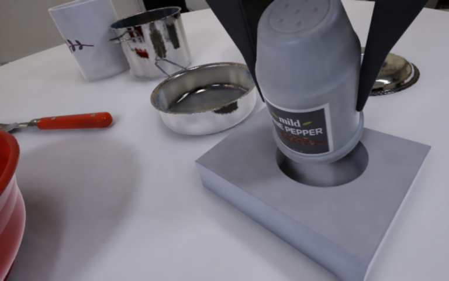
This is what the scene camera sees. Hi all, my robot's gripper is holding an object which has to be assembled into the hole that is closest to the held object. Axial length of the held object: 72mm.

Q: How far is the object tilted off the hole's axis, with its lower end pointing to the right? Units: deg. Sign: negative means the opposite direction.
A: 5
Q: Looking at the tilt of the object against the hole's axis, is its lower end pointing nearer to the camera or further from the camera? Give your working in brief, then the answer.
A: If it were straight, the object would be seen about 54° from end-on
It's seen about 30° from end-on
Its upper end leans 54 - 30 = 24° nearer to the camera, so its lower end points further from the camera
Answer: further
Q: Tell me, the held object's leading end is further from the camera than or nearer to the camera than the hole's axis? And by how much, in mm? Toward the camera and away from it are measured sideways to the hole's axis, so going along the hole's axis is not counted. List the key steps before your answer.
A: Lower end at [315, 125], hole at [319, 153]
Gap along the axis ≈ 12.4 mm
Pushed straight in, it lands at [315, 143]
Its miss has a component of 9.7 px further from the camera
Scale that way ≈ 1.16 px/mm
Offset = 9.7 / 1.16 = 8.4 mm
Answer: further, 8.4 mm
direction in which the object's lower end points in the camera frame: [0.37, 0.45, 0.82]
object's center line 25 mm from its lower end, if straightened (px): [317, 83]
